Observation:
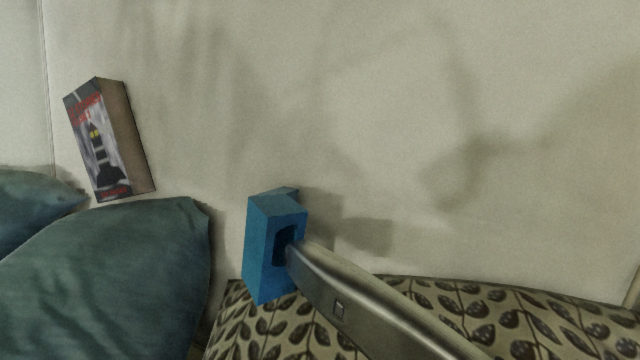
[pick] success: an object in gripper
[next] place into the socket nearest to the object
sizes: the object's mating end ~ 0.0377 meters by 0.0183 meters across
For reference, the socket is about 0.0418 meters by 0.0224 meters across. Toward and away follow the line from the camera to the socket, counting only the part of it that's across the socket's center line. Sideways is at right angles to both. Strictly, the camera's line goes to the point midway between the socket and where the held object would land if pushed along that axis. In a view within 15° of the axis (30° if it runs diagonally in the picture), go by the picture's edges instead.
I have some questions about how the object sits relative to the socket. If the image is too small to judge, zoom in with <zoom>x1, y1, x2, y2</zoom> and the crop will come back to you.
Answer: <zoom>260, 110, 510, 360</zoom>
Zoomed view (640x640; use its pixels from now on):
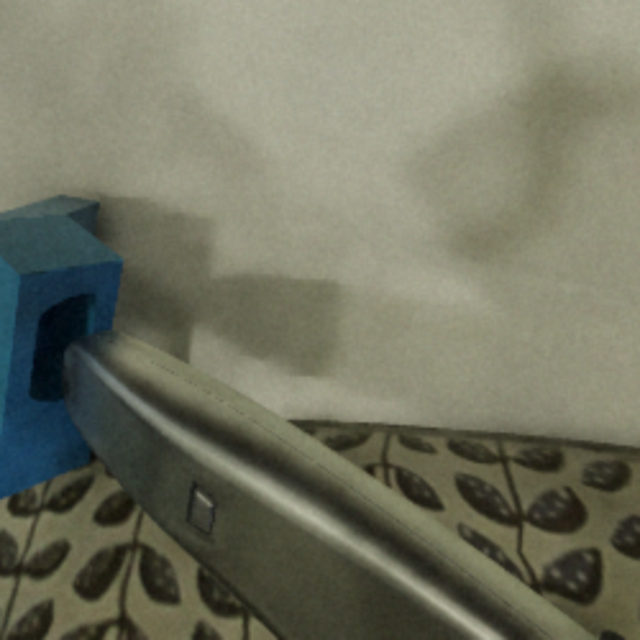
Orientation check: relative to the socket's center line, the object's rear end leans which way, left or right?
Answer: Right
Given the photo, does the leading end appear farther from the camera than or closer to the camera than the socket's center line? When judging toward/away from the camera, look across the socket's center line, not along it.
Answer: Farther
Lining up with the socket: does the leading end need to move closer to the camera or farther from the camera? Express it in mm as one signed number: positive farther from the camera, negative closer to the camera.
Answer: -5.0
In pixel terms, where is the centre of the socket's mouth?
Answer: (63, 350)
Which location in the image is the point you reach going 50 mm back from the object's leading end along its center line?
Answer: (172, 447)
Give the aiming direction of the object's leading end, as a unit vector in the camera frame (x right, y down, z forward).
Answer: [-0.66, -0.26, 0.70]
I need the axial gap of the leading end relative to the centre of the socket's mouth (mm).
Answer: 2.4 mm
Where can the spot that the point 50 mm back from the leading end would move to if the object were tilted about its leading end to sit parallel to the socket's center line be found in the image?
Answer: (161, 461)
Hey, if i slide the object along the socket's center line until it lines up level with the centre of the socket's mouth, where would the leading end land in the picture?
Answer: (70, 357)
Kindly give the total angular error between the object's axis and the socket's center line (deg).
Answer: 5.5 degrees
